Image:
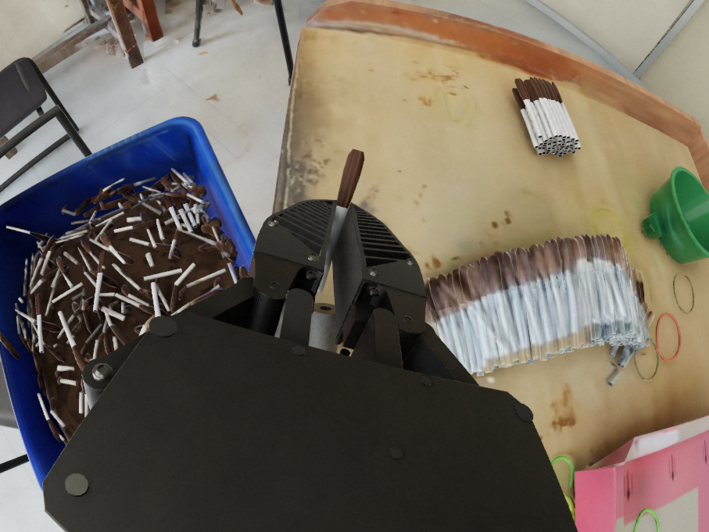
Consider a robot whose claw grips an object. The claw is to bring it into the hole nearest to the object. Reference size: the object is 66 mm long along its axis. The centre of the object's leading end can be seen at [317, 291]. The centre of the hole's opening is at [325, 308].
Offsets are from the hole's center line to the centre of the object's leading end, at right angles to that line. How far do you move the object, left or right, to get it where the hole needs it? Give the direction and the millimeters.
5 mm right
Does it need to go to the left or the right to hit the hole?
right
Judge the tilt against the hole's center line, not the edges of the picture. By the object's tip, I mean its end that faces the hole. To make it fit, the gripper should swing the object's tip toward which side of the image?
Right
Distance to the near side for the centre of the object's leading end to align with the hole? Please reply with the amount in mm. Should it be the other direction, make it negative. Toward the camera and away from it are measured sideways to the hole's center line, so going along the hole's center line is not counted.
-4
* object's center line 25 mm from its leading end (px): [332, 239]
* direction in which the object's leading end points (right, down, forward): [-0.26, 0.93, 0.24]
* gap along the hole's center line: 9 mm
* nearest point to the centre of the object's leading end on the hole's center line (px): [328, 290]
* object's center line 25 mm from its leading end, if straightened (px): [324, 237]
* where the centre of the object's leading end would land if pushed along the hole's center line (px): [315, 309]
